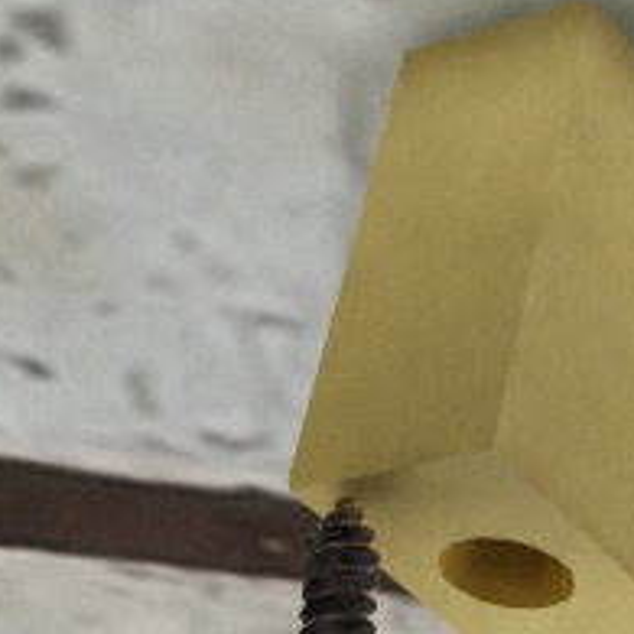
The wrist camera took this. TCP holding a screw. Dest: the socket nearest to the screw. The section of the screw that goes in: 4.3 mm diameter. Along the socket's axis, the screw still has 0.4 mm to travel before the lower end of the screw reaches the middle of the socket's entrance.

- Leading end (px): (344, 503)
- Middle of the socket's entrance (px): (506, 574)
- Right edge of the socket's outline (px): (575, 589)
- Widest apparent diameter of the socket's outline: 140 px
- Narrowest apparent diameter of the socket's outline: 66 px
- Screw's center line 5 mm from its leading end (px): (338, 583)
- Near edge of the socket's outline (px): (515, 540)
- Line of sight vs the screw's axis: 61°
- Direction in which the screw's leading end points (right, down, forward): [-0.01, -0.71, 0.71]
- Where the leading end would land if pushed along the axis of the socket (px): (346, 496)
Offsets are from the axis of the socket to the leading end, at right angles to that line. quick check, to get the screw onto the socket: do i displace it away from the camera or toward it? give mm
away from the camera, 5 mm
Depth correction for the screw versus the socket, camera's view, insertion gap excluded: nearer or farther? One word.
farther
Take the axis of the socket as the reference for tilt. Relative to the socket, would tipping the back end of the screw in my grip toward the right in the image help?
No
